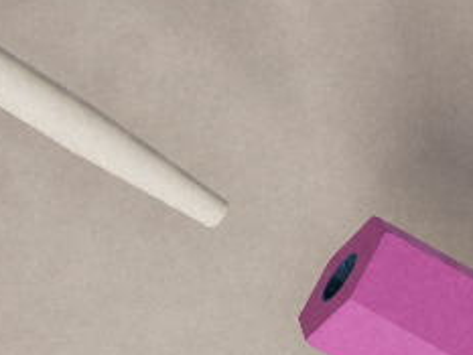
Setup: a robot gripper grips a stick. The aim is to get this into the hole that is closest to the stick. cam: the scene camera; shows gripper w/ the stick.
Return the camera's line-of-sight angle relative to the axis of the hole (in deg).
75
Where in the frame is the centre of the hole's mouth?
(339, 277)
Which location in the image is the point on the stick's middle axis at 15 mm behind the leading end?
(107, 144)
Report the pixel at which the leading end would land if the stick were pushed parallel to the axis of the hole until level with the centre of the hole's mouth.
(340, 282)
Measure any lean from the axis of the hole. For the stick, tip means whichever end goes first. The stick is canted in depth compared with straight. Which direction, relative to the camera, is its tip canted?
Away from the camera
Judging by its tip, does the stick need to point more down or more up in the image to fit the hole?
up
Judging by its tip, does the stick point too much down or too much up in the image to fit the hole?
down
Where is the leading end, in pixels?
(221, 215)
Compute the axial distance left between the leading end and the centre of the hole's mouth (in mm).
14.5
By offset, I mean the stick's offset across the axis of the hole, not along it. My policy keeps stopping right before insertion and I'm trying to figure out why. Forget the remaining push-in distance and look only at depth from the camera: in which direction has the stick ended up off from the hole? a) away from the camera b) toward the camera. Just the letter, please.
b
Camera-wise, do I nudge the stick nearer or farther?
farther
